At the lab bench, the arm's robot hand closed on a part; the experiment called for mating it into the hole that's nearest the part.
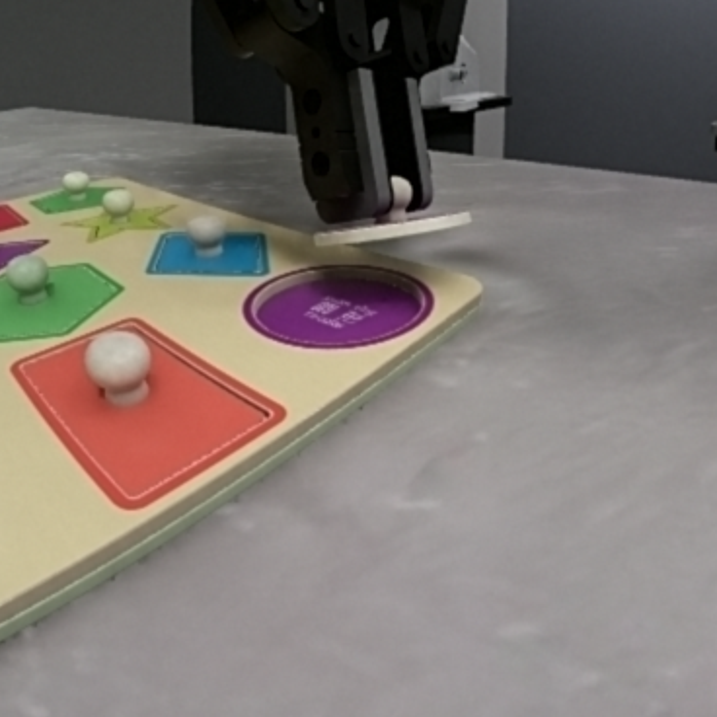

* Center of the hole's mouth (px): (337, 300)
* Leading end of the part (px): (393, 234)
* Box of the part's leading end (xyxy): [316, 222, 470, 246]
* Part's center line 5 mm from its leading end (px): (390, 215)
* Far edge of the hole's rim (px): (340, 268)
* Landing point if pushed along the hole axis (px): (394, 278)

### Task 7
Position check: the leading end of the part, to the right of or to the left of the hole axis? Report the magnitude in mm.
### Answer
Right, 15 mm

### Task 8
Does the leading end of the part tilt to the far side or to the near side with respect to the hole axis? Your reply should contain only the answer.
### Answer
Near side

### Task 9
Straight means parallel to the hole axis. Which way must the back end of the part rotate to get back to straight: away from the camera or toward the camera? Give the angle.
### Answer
Toward the camera, 17°

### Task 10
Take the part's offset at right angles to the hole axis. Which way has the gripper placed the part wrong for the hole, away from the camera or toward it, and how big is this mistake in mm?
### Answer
Away from the camera, 13 mm.

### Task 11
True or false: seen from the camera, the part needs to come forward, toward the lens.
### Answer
True
